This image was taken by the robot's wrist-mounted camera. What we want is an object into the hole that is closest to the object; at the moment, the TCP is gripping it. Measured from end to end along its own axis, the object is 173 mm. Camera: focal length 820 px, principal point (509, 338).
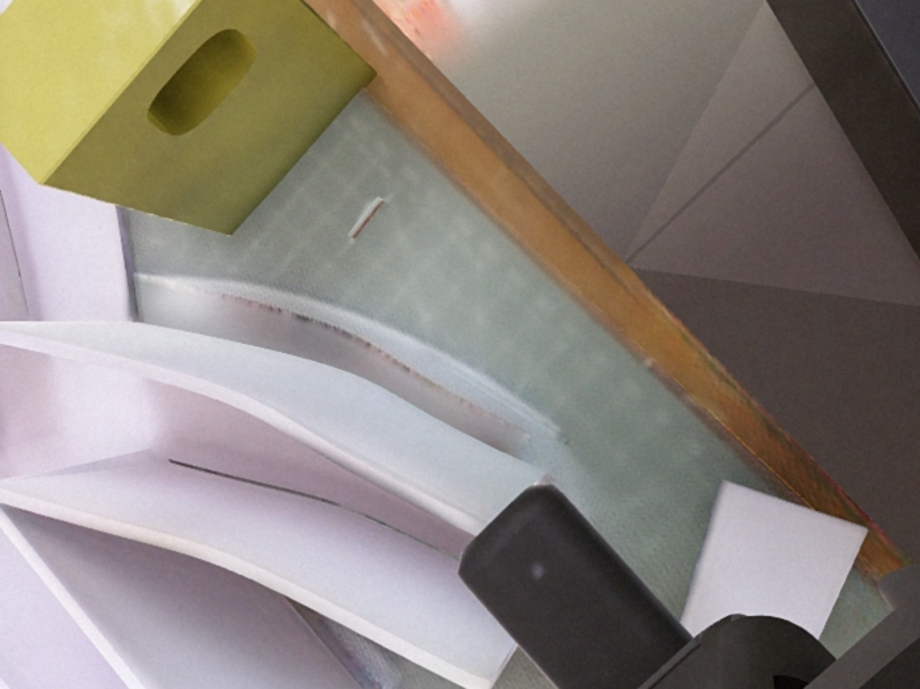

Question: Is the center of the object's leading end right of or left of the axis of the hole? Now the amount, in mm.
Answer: 16.6 mm left
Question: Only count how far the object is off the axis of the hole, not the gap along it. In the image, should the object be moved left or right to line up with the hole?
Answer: Right
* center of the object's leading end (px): (496, 519)
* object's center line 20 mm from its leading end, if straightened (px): (572, 600)
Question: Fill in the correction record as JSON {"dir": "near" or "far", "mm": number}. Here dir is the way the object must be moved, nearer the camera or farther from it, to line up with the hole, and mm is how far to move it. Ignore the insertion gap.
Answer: {"dir": "far", "mm": 1.2}
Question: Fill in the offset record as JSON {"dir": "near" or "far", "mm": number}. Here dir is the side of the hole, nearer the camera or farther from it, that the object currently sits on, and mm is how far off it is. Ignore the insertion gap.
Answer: {"dir": "near", "mm": 1.2}
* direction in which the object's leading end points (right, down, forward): [-0.68, -0.70, 0.22]
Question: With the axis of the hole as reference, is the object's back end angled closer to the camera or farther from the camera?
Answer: closer
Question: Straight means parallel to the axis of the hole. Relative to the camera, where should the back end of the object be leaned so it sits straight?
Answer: Away from the camera
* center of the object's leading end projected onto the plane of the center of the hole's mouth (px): (139, 134)
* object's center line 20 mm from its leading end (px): (572, 602)
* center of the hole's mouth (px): (203, 84)
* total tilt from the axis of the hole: 4°
